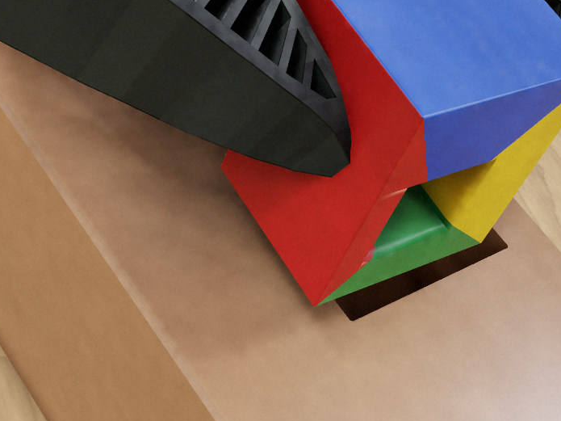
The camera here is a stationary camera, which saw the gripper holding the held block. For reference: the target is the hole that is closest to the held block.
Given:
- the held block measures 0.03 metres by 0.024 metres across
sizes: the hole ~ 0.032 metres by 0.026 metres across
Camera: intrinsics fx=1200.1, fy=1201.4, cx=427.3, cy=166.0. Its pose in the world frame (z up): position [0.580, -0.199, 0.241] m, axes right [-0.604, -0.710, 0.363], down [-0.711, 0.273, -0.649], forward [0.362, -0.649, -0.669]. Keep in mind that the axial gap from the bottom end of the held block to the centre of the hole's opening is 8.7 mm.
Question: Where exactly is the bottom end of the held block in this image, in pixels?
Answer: (354, 206)
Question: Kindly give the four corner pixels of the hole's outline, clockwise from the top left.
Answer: (245, 184), (407, 127), (509, 247), (351, 322)
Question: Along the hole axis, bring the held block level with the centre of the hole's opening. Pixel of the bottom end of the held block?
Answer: (334, 244)
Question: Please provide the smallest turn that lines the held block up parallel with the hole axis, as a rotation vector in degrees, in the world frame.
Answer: [-1, 1, 0]
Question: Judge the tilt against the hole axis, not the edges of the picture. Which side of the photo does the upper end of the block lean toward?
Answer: The right.
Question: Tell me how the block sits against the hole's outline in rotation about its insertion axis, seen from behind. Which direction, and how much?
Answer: Clockwise, 3 degrees
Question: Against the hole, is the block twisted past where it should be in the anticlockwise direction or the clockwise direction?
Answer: clockwise
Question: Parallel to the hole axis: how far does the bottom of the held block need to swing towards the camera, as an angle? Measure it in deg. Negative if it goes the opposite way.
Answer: 0
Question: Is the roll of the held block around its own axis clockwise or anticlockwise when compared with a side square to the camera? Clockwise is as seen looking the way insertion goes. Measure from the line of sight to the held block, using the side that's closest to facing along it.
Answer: Clockwise
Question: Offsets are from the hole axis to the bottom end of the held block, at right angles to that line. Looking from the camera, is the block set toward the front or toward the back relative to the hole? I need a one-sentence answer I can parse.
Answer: It is set toward the front.
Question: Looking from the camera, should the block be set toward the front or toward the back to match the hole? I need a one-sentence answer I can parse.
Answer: It should be set toward the back.
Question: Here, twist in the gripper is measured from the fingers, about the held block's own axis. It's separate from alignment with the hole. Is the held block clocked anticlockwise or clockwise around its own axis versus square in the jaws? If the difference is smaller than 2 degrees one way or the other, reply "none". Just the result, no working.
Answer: none
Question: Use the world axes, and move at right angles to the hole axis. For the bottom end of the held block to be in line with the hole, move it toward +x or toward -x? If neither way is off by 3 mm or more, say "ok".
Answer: ok
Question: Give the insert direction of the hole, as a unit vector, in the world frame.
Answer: [0.00, 0.00, -1.00]
